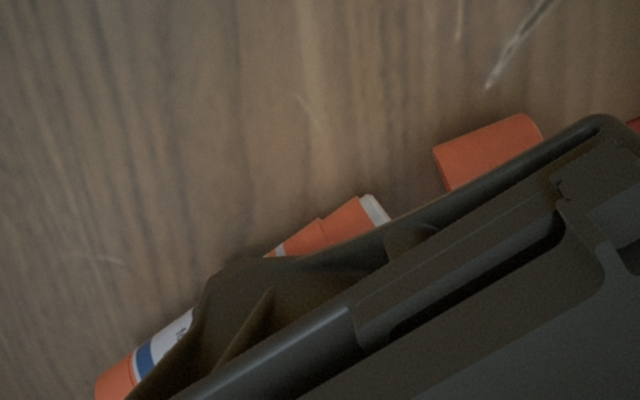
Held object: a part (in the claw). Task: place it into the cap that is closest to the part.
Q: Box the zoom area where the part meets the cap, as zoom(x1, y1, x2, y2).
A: zoom(340, 100, 510, 270)
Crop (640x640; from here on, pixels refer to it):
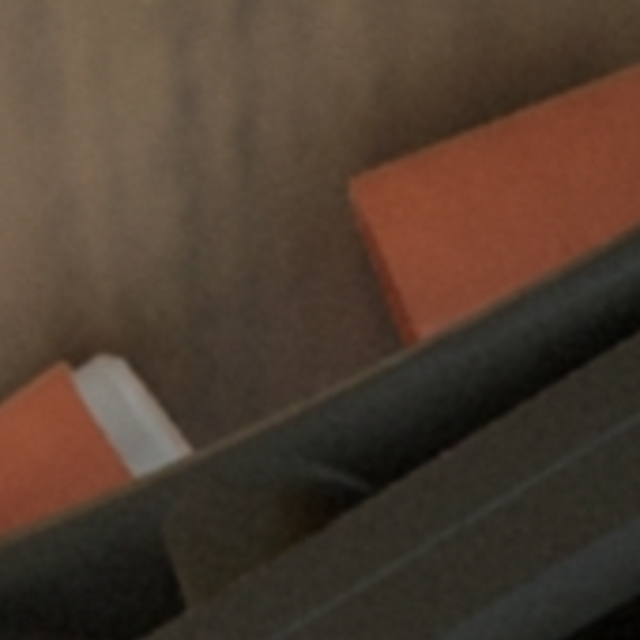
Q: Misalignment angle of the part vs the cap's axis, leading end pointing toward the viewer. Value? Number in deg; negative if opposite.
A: -1
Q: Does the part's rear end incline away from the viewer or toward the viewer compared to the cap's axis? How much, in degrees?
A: 1 deg toward
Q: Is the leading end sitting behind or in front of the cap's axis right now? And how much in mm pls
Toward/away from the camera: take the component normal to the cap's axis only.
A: Hard to tell from this view: somewhere between 7.0 mm in front and 19.0 mm behind. I'd look again from closer, or from another side.
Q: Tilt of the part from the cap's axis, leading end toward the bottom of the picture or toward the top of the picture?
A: up
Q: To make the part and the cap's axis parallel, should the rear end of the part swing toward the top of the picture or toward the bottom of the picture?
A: up
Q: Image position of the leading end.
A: [194, 462]
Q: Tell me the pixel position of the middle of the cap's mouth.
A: [413, 346]
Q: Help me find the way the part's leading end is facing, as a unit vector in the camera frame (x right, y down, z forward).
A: [0.81, -0.58, -0.11]
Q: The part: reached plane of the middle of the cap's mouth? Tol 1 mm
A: no
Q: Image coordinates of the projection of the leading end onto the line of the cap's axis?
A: [185, 435]
